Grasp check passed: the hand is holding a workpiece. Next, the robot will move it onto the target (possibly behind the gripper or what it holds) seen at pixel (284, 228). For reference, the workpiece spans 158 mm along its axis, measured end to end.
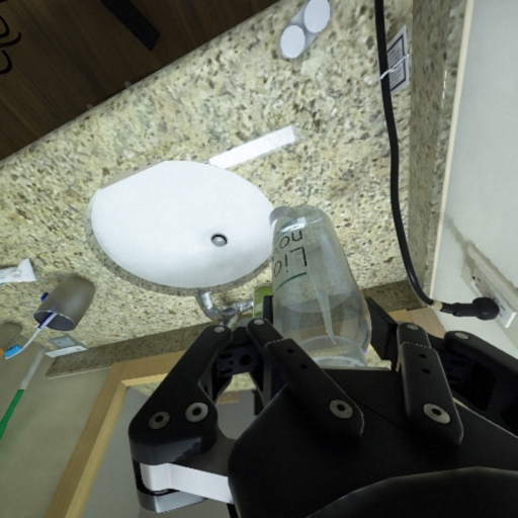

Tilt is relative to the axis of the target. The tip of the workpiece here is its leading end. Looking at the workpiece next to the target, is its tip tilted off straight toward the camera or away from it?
Its tip is tilted off away from the camera.

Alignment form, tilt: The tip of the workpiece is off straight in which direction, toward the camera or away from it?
The tip is off straight by 5.6° away from the camera.

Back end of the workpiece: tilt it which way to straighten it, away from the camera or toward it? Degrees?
Away from the camera, 5.6°

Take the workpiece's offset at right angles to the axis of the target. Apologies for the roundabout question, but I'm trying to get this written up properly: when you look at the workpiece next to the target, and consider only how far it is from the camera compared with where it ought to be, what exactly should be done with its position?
Move it farther from the camera

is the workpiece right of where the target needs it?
yes

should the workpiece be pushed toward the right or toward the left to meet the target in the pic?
toward the left

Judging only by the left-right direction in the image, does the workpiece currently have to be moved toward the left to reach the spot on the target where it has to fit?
Yes
